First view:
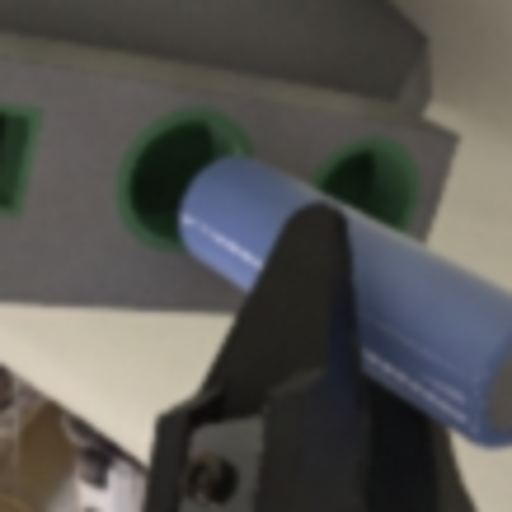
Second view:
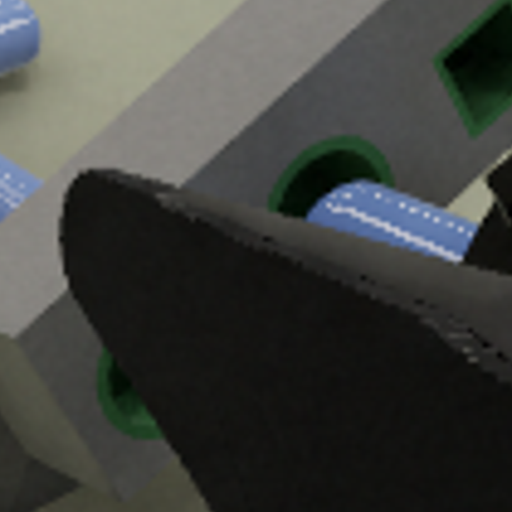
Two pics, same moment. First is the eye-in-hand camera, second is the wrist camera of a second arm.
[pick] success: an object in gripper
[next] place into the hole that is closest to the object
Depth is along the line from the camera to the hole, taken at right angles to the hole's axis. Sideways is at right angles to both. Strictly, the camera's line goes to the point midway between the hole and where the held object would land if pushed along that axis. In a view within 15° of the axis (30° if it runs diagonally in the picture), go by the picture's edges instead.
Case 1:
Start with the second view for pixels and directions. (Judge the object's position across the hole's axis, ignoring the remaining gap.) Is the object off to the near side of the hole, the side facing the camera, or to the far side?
near
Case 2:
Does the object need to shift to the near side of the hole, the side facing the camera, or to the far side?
far
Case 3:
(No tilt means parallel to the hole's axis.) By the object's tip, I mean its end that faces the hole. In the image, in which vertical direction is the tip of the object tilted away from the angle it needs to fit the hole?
Up
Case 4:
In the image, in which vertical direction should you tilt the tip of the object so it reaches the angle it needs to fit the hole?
Down
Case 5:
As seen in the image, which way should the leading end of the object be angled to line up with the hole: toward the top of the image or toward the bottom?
bottom
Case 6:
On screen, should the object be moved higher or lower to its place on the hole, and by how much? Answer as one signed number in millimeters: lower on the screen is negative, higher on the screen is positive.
+3 mm
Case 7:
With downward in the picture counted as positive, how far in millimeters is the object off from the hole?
+3 mm
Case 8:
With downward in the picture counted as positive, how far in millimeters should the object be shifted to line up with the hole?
-3 mm
